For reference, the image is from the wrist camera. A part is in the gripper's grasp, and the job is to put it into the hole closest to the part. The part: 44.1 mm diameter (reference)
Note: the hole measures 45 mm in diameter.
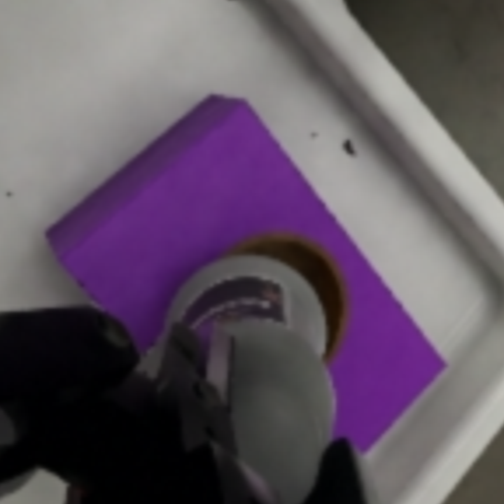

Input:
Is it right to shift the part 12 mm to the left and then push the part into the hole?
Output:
No. That move goes the wrong way. Tilt the part's tail end 18 degrees to the right, pivoting on its leading end. Move the part 12 mm to the right. Then slide it straight in.
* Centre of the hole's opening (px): (272, 316)
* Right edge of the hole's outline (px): (342, 307)
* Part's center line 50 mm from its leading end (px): (247, 416)
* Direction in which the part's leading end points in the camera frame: [-0.09, -0.04, 1.00]
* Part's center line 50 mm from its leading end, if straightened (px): (318, 403)
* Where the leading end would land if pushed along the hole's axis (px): (232, 320)
